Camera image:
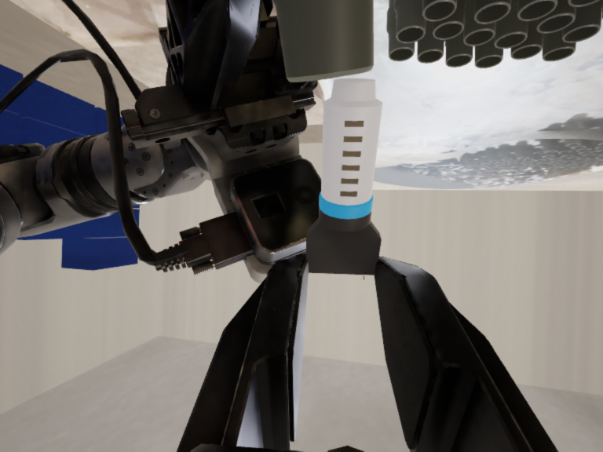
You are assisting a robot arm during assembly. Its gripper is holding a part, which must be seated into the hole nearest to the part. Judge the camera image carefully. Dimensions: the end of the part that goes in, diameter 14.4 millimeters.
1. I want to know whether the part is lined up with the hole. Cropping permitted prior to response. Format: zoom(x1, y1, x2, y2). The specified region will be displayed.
zoom(190, 40, 480, 330)
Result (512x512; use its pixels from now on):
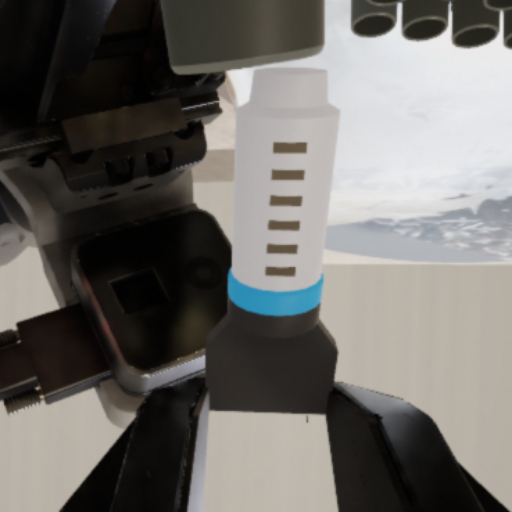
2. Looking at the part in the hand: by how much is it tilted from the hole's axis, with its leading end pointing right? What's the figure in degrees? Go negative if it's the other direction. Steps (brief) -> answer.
Leading end at (290, 70)
50 mm back along its center line: (268, 371)
If it were straight, that would be at (306, 374)
The difference has a component of 37.2 px left
At about 5.59 px/mm, that's 37.2 / 5.59 = 6.7 mm
Its rear end leans asin(6.7 / 50) = 8° that way, so its leading end points right
Final answer: 8
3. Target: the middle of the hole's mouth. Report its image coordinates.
(246, 62)
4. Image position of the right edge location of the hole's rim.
(315, 52)
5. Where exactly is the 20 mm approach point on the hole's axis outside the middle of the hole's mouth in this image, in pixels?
(258, 204)
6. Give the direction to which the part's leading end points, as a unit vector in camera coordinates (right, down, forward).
[-0.01, -0.86, -0.51]
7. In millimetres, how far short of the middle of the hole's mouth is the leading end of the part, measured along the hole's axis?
1.8 mm
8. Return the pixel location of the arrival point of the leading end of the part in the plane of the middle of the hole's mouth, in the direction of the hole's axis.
(289, 56)
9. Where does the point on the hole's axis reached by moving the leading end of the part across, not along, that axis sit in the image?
(247, 76)
